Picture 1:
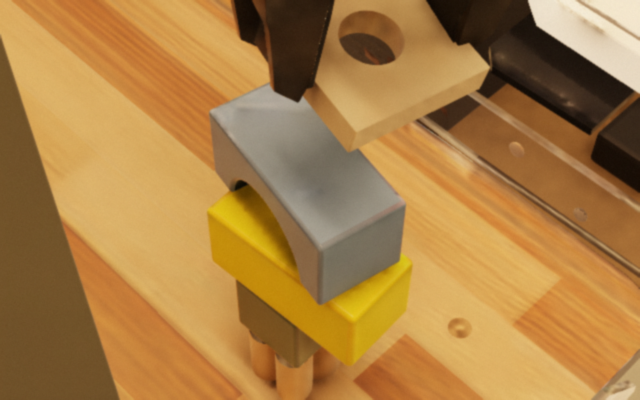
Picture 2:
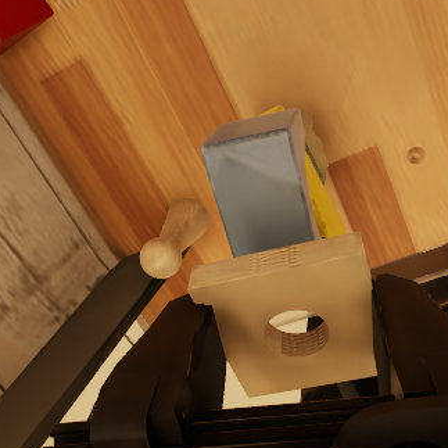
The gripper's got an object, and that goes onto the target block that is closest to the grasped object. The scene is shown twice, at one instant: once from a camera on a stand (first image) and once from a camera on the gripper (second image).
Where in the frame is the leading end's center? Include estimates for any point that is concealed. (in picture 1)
[364, 58]
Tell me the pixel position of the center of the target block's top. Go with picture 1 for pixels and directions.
[304, 154]
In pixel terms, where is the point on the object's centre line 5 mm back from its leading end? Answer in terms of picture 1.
[369, 46]
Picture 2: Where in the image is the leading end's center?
[297, 310]
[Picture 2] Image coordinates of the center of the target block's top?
[266, 227]
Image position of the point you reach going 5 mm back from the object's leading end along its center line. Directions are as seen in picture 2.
[297, 322]
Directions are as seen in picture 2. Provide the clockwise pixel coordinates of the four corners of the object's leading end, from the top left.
[192, 266], [358, 225], [389, 348], [250, 376]
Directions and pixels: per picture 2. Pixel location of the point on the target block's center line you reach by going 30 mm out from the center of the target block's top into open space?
[250, 271]
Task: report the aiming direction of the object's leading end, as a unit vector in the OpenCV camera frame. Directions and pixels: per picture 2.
[0.00, -0.66, 0.75]
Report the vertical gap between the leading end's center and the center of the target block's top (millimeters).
39.3 mm
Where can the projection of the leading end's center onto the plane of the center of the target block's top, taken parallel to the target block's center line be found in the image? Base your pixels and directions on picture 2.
[310, 246]
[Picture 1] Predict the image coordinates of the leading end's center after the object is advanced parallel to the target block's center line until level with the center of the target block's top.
[359, 156]
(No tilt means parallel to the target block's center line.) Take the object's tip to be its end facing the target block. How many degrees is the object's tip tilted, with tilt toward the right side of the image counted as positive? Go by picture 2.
-9°
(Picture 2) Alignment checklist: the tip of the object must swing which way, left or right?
right
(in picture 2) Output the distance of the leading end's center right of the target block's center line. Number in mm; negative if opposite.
15.5
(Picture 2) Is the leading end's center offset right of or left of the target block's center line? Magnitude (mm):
Right, 15.5 mm
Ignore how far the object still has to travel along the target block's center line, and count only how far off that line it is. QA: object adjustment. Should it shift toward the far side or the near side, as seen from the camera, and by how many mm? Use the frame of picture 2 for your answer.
Near side, 2.2 mm
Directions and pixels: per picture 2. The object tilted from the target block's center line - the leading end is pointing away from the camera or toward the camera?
Toward
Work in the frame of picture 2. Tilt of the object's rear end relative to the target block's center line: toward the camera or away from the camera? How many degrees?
Away, 8°
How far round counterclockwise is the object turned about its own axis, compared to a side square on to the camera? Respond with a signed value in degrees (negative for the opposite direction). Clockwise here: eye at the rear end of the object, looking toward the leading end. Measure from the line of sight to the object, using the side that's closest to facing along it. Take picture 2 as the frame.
15
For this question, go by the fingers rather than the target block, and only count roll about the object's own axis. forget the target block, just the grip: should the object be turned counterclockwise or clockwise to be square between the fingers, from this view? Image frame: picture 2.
clockwise
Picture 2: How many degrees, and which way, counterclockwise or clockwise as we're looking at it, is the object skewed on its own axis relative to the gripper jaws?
10 degrees counterclockwise
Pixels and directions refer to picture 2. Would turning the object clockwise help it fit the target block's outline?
Yes.
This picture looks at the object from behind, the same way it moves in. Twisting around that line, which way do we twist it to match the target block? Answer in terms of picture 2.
Clockwise.
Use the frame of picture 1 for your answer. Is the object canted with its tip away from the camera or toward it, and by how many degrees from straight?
Tip away from the camera, 6°
